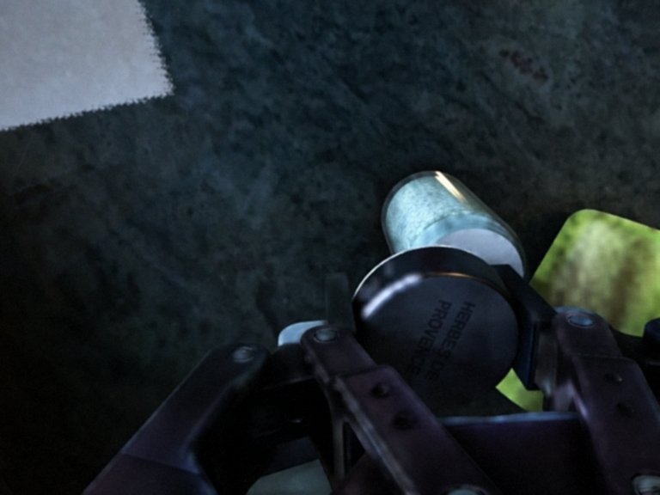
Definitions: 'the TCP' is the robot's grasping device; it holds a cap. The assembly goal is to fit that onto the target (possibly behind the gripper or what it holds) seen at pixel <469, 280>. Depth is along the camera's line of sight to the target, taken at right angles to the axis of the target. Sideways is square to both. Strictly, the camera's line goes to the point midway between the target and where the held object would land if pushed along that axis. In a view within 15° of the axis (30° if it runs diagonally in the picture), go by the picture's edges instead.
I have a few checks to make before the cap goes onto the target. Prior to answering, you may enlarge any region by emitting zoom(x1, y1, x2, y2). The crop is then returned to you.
zoom(220, 70, 620, 470)
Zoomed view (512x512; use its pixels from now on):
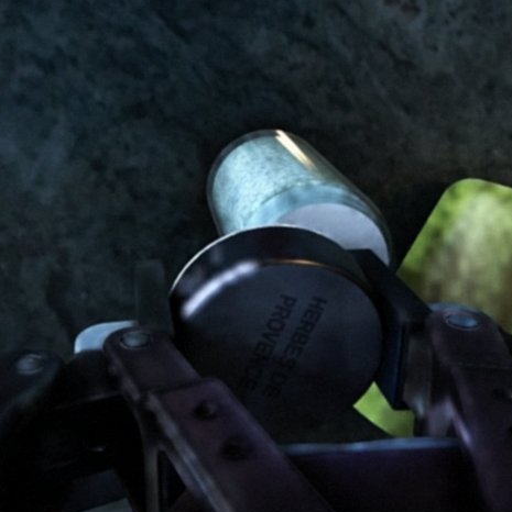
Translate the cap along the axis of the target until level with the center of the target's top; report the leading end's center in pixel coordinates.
(244, 263)
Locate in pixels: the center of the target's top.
(320, 269)
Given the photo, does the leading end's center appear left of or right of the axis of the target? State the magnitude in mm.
left, 16.5 mm
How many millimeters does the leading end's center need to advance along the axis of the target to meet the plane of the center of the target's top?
31.3 mm
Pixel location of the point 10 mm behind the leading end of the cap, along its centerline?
(275, 341)
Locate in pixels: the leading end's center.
(266, 315)
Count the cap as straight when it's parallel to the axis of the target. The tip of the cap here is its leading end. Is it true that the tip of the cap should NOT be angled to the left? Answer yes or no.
no
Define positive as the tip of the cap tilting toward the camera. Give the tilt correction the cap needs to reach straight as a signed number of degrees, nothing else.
-6
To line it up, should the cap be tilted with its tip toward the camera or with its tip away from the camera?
Tilt it 6° with its tip away from the camera.
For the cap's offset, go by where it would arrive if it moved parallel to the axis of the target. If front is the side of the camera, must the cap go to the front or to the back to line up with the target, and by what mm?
To the back, 11.7 mm.
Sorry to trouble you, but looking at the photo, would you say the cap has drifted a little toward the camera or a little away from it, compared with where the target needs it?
toward
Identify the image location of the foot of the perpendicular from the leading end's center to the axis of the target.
(356, 322)
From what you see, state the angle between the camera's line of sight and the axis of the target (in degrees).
27 degrees
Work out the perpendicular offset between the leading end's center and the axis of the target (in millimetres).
20.3 mm
